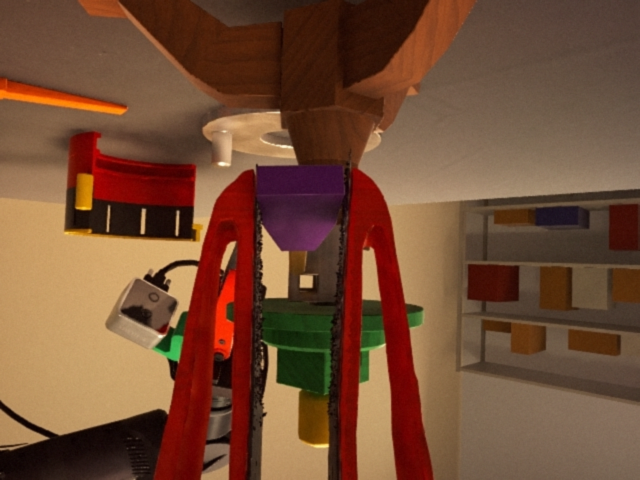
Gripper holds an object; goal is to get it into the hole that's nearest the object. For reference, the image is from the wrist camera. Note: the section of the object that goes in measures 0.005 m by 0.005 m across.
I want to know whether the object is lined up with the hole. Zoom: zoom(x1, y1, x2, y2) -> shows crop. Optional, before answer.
zoom(240, 220, 340, 320)
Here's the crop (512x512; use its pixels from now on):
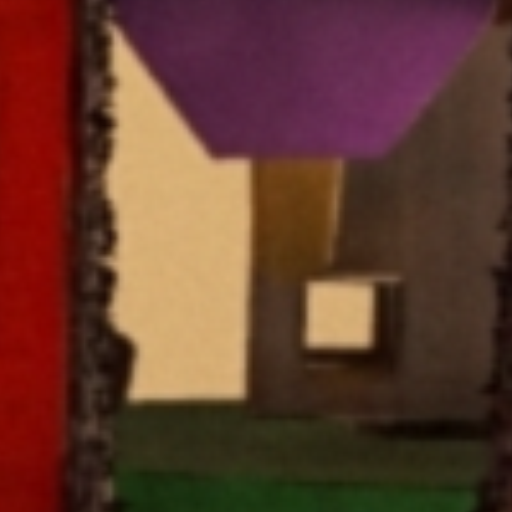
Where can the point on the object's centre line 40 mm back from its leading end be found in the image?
(298, 69)
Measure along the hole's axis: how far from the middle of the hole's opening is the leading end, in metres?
Hard to tell when looking along the axis: probably 0.0000 to 0.0130 m. A side view would settle it.
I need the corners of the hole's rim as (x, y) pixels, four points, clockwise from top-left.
(305, 279), (397, 282), (393, 374), (302, 372)
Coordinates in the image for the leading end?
(291, 249)
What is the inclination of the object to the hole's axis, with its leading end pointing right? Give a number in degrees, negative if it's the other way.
0
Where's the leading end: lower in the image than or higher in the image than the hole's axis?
higher
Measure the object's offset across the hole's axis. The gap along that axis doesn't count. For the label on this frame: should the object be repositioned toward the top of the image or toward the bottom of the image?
Bottom
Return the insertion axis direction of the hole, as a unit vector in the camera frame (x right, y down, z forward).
[-0.06, 0.04, 1.00]
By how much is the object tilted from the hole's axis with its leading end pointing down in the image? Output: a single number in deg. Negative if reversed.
14
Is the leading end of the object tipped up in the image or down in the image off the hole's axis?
down
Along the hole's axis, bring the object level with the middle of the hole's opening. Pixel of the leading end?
(291, 249)
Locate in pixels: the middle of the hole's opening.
(349, 327)
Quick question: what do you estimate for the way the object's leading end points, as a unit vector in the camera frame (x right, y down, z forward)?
[-0.05, 0.28, 0.96]
